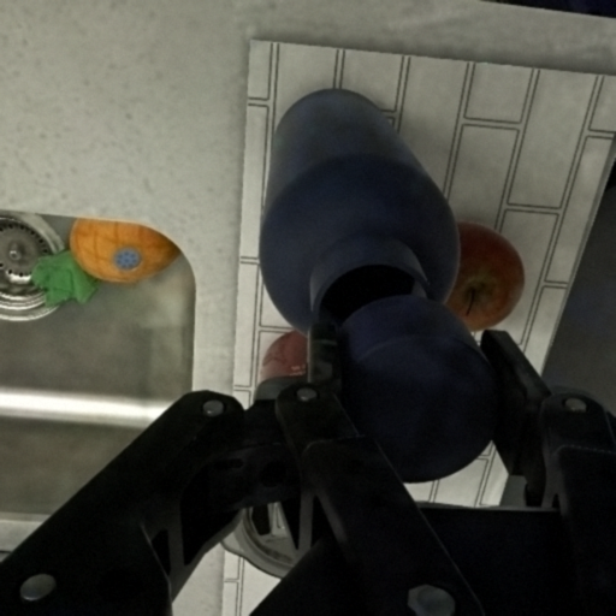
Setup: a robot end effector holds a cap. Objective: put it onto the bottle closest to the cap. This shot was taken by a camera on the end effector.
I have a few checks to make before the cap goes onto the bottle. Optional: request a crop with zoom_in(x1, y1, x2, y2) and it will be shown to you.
zoom_in(220, 190, 510, 480)
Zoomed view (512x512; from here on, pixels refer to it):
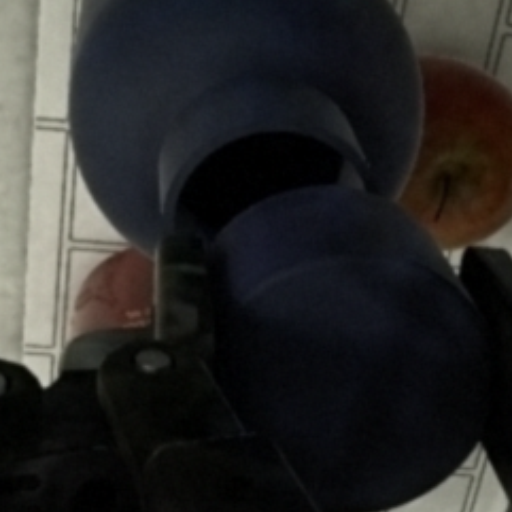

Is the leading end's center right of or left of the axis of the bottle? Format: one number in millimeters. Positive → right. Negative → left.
3.8

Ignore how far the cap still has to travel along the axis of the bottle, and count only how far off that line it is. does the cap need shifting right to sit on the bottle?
no

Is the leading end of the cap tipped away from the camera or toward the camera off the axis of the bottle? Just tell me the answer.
Away

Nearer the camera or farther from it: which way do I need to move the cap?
Nearer the camera.
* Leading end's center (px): [318, 306]
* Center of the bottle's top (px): [271, 221]
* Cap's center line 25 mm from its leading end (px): [344, 386]
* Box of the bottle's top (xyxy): [162, 120, 381, 314]
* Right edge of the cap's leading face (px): [448, 272]
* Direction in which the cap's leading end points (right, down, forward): [0.00, -0.36, 0.93]
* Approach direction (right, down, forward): [-0.02, -0.45, 0.89]

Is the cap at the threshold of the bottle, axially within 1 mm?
No
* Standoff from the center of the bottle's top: 10.8 mm
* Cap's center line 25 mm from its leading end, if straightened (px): [346, 400]
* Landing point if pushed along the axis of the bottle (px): [309, 272]
